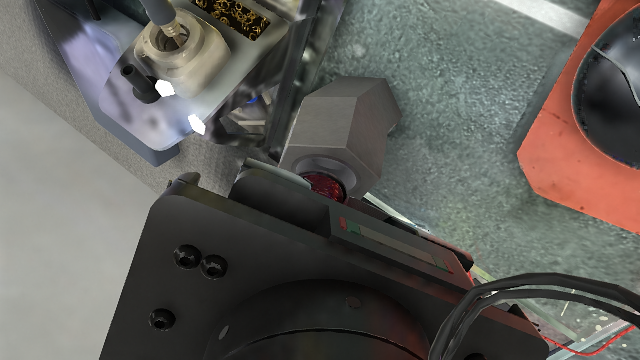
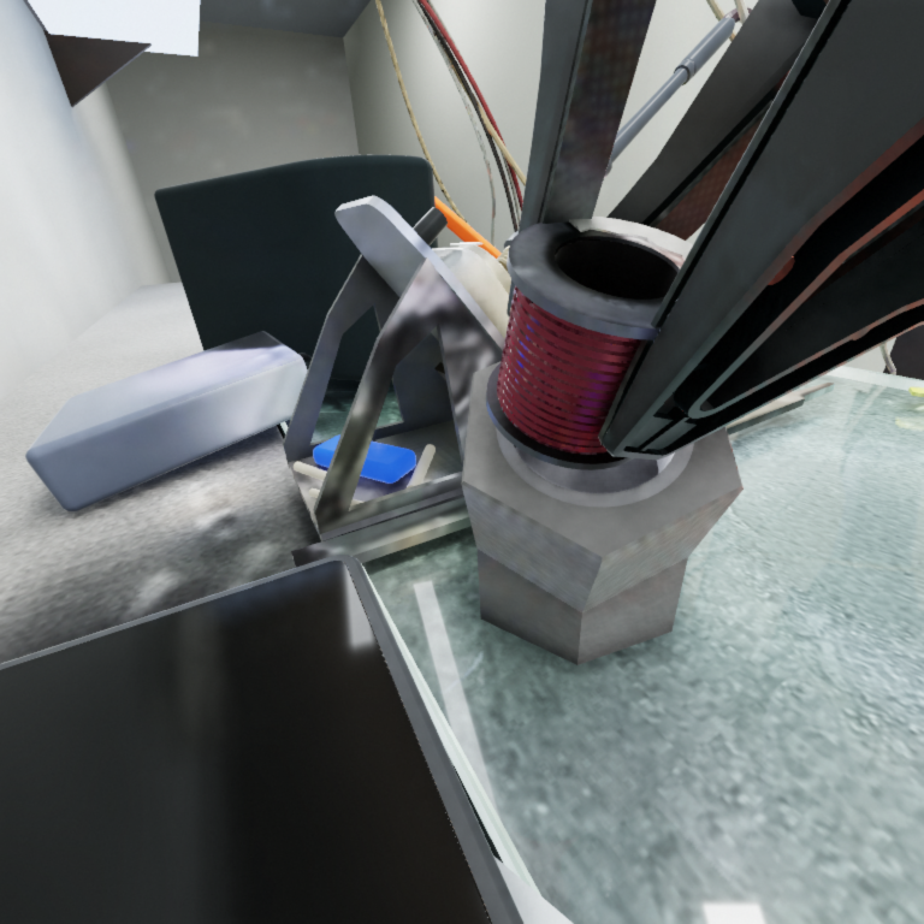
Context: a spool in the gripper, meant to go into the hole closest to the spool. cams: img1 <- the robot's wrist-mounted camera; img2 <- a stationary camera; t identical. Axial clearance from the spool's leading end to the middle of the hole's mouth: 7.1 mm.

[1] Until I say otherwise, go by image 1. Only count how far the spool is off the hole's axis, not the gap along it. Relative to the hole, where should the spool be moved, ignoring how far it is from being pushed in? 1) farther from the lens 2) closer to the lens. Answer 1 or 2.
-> 2
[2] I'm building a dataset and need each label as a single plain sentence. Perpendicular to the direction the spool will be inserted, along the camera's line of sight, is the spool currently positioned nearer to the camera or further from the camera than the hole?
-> It is positioned further from the camera.
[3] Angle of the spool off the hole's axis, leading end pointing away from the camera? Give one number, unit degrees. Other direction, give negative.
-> 13
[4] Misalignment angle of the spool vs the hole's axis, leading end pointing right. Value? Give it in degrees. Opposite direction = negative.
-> -1
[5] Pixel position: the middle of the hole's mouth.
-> (325, 176)
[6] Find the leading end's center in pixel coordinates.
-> (317, 190)
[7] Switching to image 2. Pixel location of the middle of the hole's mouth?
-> (591, 421)
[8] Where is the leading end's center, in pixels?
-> (568, 404)
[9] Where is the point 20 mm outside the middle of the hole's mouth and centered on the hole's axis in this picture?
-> (606, 343)
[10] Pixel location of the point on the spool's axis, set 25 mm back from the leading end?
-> (615, 271)
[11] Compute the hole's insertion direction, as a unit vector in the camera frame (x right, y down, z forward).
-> [0.12, 0.54, 0.83]
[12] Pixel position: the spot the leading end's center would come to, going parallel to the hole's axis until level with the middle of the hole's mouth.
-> (565, 428)
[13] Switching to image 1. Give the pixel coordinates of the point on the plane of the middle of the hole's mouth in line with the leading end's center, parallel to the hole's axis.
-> (320, 179)
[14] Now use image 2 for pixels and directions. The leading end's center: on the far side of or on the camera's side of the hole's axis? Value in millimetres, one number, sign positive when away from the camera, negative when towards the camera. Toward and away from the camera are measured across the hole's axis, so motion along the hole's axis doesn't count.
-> -2.3
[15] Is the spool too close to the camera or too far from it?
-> Too close
